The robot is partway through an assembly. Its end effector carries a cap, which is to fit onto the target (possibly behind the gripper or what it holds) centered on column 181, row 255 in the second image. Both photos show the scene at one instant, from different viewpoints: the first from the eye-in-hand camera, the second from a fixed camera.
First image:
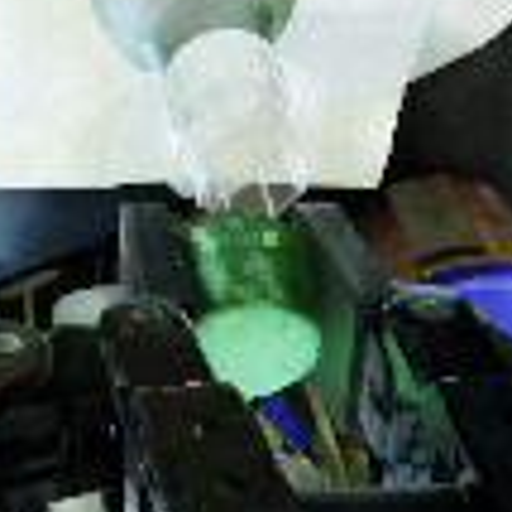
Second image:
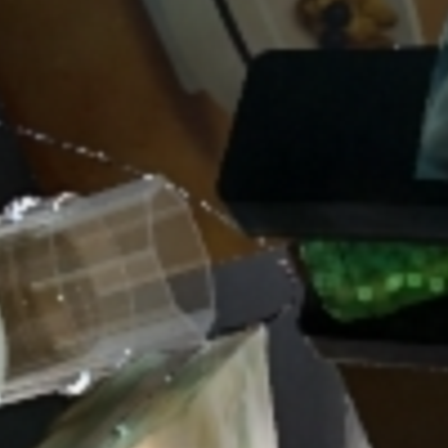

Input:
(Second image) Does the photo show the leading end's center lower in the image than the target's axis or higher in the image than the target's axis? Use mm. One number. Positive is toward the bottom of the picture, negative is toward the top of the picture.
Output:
0.9
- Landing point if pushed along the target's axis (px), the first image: [211, 201]
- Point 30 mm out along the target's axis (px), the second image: [418, 182]
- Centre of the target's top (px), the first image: [253, 181]
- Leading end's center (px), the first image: [226, 262]
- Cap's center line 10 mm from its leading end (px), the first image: [236, 306]
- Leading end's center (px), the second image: [314, 221]
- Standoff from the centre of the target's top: 15.1 mm
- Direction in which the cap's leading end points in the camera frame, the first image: [-0.06, -0.66, 0.75]

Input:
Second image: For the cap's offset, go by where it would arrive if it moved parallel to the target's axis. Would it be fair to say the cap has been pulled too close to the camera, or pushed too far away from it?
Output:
pushed

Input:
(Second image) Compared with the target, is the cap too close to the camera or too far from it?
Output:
Too far
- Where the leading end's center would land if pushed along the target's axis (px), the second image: [203, 256]

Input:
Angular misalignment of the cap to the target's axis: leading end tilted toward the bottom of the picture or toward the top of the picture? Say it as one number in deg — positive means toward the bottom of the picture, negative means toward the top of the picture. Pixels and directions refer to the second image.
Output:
-1

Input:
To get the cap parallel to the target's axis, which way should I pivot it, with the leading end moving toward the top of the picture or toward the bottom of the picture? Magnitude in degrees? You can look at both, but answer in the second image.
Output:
1° down
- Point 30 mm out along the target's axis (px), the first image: [291, 309]
